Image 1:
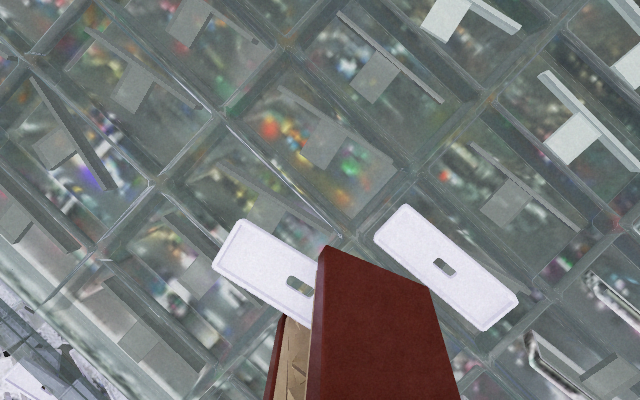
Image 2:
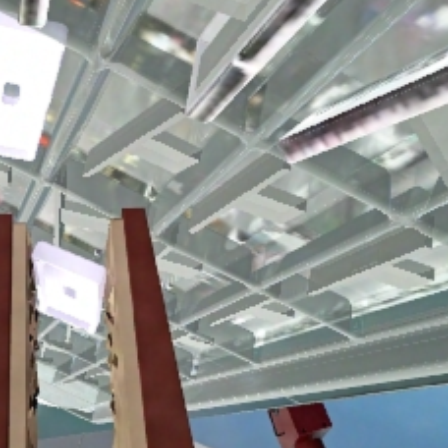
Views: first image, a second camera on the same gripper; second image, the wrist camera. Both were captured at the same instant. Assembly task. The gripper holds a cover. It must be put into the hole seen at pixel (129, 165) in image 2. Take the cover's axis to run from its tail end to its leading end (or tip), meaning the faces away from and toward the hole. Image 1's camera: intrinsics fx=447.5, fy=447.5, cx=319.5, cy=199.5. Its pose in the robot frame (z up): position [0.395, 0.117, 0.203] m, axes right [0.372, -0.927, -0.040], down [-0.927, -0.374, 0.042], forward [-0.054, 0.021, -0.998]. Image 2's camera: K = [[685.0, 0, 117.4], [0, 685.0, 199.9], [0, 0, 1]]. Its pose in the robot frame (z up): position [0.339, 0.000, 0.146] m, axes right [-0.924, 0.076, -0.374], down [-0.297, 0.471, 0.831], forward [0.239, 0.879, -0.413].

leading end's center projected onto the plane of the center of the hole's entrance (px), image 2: [103, 218]
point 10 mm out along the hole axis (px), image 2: [105, 218]
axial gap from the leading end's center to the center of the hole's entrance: 14.2 mm
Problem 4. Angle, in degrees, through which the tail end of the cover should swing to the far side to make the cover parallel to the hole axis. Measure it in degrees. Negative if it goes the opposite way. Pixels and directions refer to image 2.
-2
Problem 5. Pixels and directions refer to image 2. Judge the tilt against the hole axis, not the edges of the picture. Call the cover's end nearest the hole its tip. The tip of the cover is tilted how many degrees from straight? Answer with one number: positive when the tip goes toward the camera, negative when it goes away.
+2°
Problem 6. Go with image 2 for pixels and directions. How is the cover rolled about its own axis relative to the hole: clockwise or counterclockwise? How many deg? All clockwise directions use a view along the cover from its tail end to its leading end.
12° counterclockwise
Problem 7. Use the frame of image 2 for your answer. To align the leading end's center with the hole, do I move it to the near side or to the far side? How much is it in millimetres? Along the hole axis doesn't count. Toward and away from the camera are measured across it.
24.6 mm to the near side
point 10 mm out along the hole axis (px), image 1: [390, 351]
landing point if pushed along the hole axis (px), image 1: [305, 271]
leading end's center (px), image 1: [300, 285]
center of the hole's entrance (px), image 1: [385, 335]
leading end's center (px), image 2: [73, 284]
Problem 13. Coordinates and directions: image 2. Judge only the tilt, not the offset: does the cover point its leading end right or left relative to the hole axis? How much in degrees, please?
0°
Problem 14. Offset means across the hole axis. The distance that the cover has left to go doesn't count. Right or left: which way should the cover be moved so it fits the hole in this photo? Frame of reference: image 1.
right
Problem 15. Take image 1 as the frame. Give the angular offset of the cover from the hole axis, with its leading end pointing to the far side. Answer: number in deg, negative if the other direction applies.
1
